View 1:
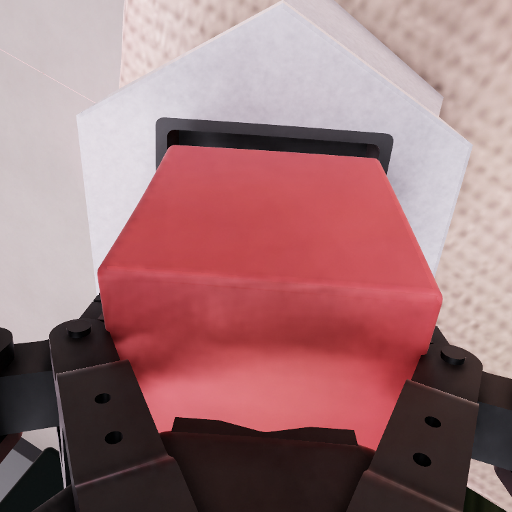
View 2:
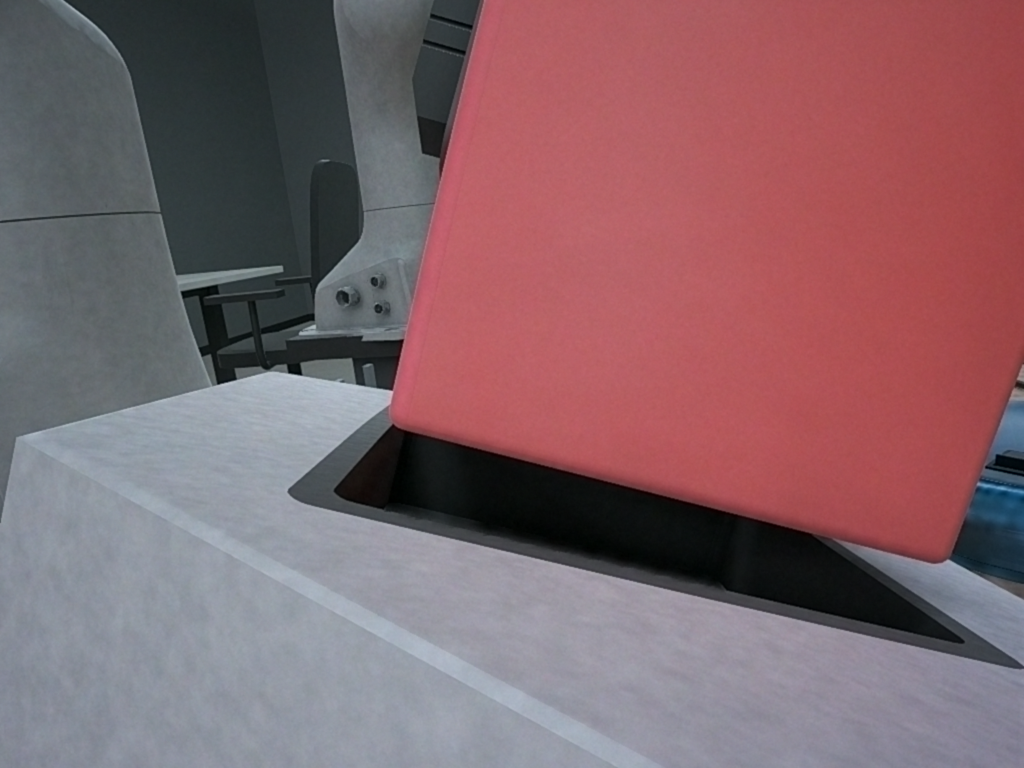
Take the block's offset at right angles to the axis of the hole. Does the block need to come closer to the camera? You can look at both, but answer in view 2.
Yes.

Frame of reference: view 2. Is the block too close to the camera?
No.

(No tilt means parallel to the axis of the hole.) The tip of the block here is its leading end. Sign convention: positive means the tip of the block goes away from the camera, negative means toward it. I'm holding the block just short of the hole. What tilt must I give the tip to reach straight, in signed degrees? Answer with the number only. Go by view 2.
-3

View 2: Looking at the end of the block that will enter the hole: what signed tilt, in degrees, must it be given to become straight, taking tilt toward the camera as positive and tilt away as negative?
3°

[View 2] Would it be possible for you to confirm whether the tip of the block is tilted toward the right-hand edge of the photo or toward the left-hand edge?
It is tilted toward the left-hand edge.

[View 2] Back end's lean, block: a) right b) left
a

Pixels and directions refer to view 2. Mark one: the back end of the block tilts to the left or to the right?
right
